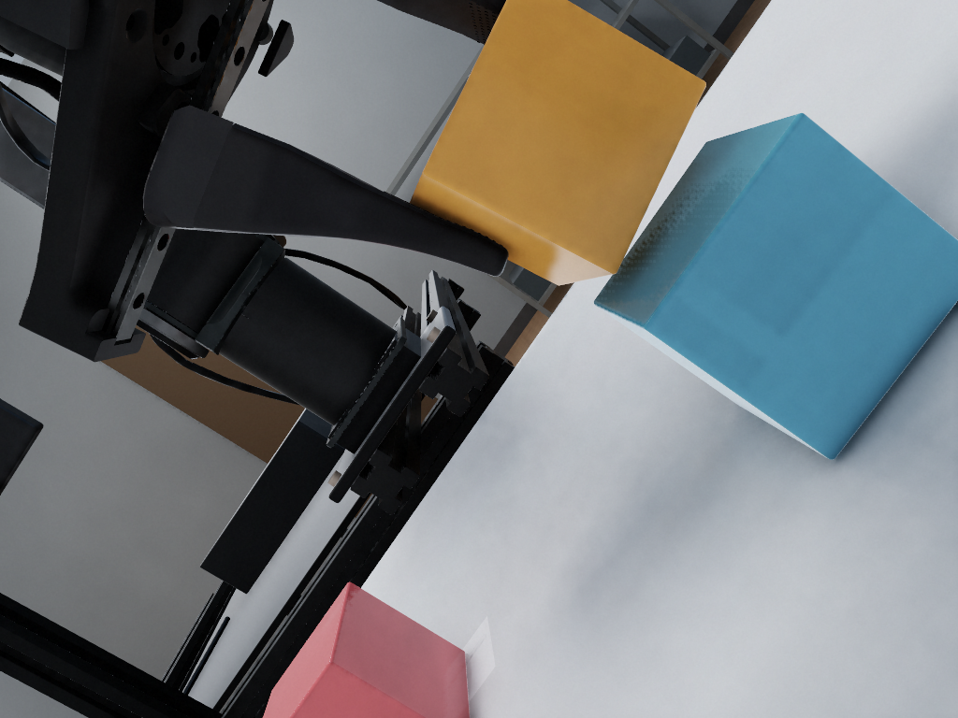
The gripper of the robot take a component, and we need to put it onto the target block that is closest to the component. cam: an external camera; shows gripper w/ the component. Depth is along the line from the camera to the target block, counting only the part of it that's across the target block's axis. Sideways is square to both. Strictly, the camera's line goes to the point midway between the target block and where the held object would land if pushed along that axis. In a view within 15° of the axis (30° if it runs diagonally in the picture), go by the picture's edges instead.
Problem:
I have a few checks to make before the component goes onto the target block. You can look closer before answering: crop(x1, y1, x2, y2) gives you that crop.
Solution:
crop(280, 0, 840, 560)
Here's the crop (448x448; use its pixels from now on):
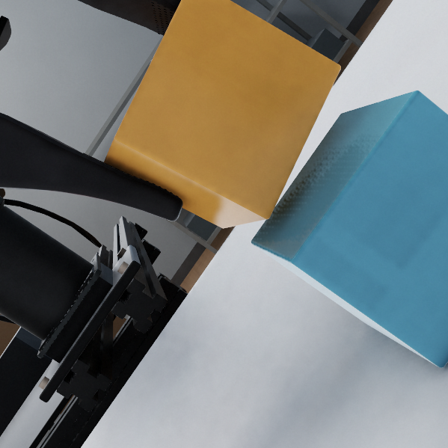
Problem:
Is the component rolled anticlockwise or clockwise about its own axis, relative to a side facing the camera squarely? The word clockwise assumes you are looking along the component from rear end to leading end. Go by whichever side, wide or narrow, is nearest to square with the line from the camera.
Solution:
anticlockwise
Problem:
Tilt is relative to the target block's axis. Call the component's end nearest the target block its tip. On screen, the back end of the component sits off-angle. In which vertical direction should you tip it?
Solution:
Up
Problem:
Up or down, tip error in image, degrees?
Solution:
Up 7°
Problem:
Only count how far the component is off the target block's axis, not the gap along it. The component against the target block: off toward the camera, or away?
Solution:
away
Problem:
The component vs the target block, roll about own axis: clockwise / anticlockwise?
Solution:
anticlockwise
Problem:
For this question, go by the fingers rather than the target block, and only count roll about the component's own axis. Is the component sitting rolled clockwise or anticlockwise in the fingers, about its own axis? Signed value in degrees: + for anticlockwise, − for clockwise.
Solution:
10
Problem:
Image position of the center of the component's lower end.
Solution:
(276, 157)
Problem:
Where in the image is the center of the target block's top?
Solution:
(319, 177)
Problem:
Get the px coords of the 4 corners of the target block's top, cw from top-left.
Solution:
(341, 110), (418, 86), (290, 263), (247, 242)
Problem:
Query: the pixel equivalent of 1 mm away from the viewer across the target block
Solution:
1.2
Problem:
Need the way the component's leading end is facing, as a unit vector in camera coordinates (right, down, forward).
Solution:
[0.89, 0.44, 0.16]
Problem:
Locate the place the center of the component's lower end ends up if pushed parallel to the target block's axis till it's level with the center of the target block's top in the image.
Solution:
(294, 170)
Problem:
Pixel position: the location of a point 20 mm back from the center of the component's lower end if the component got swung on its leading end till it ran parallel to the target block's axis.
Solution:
(215, 111)
